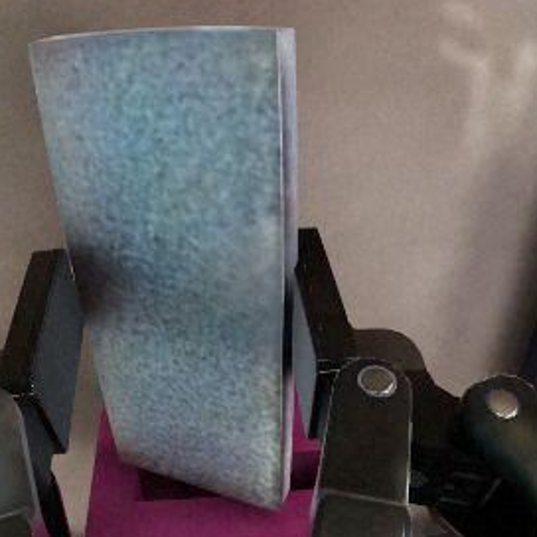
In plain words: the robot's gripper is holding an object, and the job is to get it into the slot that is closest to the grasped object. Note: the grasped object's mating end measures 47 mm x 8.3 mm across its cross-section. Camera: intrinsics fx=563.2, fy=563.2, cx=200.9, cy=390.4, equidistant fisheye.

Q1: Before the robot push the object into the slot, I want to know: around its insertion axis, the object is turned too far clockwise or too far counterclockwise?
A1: Too far clockwise

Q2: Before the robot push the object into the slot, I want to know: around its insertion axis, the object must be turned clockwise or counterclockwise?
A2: Counterclockwise

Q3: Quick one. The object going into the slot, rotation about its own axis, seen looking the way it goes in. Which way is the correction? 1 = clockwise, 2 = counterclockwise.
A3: 2

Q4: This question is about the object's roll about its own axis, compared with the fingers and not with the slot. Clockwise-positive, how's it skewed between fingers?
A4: +27°

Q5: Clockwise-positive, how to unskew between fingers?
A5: -27°

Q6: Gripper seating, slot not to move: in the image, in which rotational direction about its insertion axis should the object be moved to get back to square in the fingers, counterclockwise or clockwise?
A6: Counterclockwise

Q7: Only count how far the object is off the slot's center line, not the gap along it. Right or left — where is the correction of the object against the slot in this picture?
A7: Right
